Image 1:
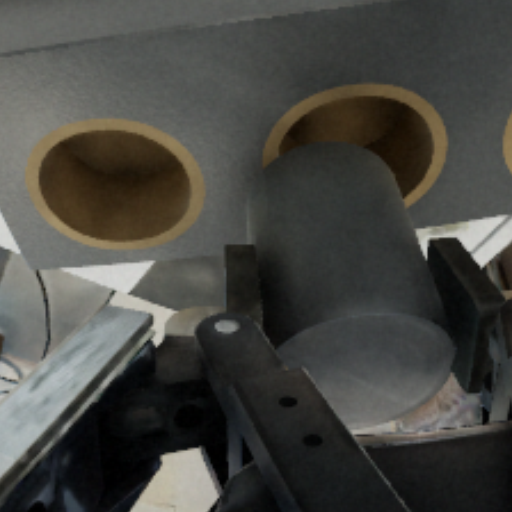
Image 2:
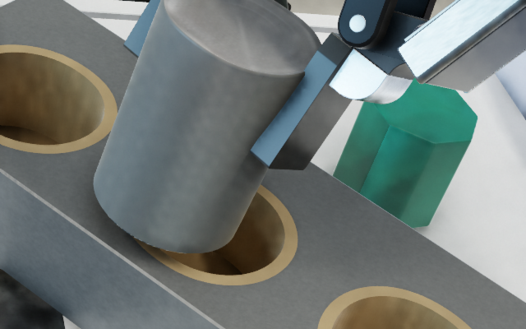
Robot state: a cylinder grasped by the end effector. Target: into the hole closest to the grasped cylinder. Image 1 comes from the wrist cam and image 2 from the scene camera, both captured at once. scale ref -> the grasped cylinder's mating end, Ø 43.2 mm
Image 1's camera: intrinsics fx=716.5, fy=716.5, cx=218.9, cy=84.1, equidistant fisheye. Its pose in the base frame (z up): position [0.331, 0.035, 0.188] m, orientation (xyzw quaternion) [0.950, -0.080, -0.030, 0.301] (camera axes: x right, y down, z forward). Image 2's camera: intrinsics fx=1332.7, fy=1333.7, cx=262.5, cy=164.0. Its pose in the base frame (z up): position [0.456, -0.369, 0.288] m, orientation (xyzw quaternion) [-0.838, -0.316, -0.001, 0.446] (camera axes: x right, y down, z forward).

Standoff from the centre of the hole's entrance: 5 mm
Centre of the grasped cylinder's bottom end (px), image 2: [165, 203]
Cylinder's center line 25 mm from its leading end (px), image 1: [335, 264]
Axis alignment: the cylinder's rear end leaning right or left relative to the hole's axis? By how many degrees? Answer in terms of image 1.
2.7° right
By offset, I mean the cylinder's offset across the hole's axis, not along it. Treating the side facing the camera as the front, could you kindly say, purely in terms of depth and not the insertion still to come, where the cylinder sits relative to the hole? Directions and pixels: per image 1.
Behind it
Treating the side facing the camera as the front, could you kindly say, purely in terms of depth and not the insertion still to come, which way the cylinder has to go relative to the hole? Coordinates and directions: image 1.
Toward the front
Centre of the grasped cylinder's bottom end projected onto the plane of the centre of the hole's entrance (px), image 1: [320, 191]
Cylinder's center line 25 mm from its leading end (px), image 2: [195, 134]
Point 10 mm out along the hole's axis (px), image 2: [219, 194]
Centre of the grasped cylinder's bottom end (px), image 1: [322, 203]
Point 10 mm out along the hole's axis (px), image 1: [361, 185]
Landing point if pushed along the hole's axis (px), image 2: [161, 215]
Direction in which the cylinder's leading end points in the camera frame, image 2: [-0.37, 0.76, 0.53]
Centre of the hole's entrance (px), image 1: [356, 160]
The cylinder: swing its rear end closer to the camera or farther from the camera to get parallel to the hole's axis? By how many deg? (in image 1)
5.9° farther
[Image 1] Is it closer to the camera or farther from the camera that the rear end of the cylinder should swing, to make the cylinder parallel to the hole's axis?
Farther
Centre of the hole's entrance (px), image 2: [210, 220]
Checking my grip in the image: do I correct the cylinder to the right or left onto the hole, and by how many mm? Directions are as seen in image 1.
Right, 11 mm
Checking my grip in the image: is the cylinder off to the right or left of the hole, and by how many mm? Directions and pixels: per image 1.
Left, 11 mm
